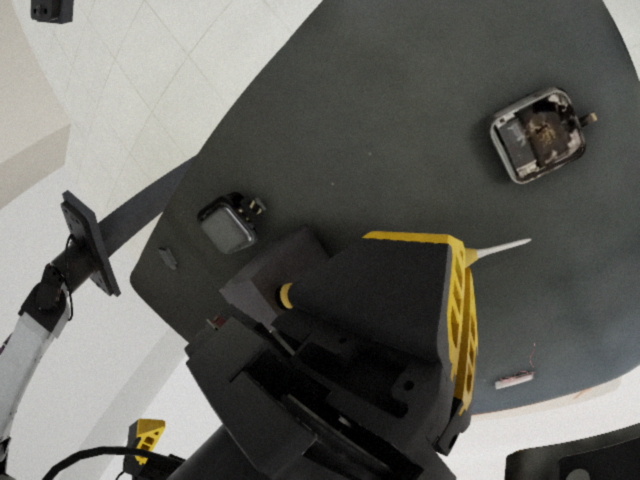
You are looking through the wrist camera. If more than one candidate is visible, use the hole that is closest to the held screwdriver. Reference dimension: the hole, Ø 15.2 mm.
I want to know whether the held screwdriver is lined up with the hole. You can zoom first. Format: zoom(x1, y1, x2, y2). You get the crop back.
zoom(240, 250, 340, 350)
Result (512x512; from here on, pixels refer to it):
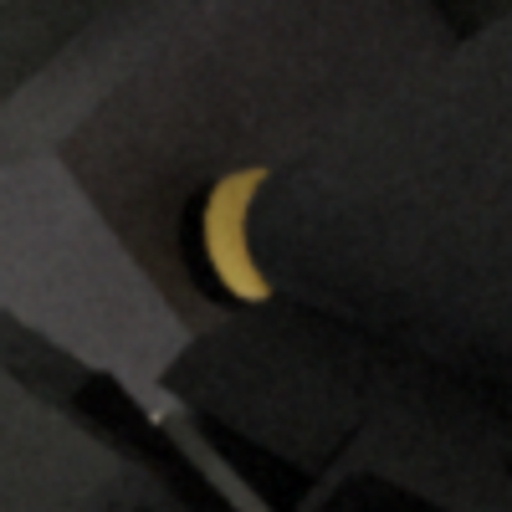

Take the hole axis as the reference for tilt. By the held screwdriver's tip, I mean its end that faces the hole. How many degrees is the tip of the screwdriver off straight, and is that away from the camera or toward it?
9°, toward the camera

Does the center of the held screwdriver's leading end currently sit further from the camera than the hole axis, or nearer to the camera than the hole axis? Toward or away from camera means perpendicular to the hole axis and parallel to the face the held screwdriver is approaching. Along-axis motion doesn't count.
Nearer

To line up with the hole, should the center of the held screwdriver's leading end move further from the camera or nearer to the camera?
Further

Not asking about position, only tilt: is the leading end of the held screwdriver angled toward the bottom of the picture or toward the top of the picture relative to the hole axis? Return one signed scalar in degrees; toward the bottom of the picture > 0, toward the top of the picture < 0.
-3

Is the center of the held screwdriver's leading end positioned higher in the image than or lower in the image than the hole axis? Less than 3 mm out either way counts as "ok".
ok

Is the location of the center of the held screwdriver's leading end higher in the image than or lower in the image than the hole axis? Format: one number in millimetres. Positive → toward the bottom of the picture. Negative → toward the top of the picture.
-1
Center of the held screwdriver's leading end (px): [240, 237]
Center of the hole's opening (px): [231, 244]
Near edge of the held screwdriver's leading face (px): [201, 248]
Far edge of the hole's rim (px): [278, 232]
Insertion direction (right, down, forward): [-0.74, 0.30, 0.61]
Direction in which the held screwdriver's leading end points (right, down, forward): [-0.83, 0.25, 0.49]
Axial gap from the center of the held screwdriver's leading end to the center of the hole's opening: 5 mm
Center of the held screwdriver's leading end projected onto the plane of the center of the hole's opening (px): [212, 244]
